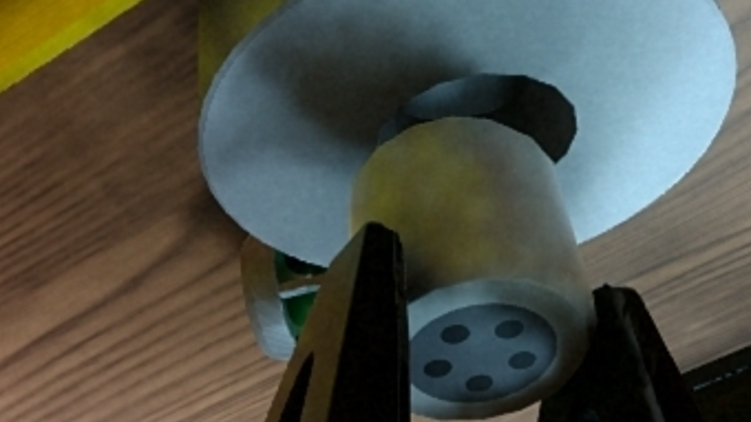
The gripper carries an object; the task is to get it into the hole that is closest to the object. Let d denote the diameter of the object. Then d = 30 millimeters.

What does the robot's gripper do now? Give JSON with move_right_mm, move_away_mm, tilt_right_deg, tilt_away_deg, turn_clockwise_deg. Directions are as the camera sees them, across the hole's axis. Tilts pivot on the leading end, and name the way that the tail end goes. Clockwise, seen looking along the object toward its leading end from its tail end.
{"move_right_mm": 5.2, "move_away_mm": 4.6, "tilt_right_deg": 1, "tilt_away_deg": 13, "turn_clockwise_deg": 0}
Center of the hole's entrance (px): (477, 142)
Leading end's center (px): (453, 190)
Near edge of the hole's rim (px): (465, 76)
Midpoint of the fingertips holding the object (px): (490, 289)
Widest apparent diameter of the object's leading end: 198 px
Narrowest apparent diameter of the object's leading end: 145 px
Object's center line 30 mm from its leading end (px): (480, 355)
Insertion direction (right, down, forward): [-0.19, -0.78, 0.60]
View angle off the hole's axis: 53°
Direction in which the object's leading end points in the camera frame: [-0.15, -0.63, 0.77]
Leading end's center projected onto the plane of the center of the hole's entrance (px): (441, 131)
